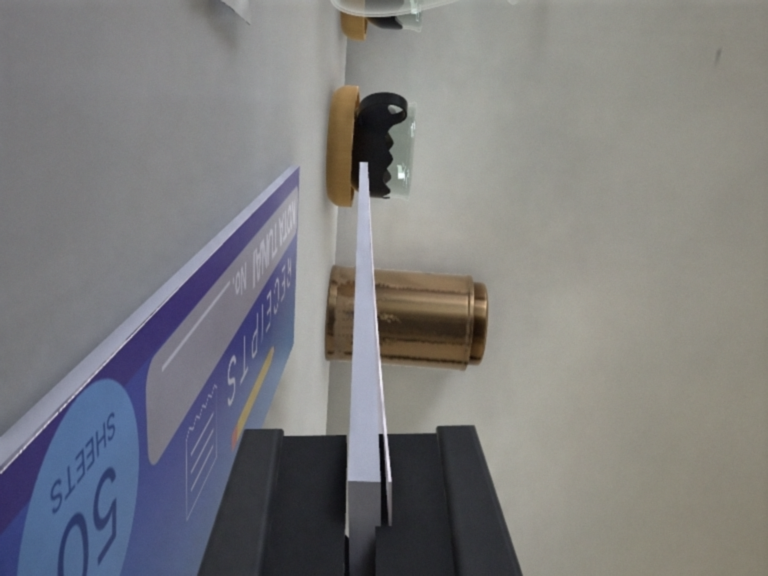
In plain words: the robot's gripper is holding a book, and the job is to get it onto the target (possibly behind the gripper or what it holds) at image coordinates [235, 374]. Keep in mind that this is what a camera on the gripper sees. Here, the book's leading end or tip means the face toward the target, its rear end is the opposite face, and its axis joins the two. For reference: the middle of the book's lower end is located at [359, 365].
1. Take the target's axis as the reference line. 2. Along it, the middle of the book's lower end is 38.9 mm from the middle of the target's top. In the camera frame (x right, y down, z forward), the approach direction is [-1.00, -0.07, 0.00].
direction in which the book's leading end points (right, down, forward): [-1.00, 0.01, -0.03]
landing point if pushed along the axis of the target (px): [233, 356]
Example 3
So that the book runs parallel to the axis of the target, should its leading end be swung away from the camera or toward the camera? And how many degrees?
away, 1°
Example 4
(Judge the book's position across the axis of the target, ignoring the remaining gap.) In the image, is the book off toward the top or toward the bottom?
Top
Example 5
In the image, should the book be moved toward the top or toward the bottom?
Bottom
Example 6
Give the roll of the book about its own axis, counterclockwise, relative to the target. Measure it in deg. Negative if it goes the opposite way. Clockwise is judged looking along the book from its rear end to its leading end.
-1
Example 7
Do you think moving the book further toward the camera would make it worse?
Yes
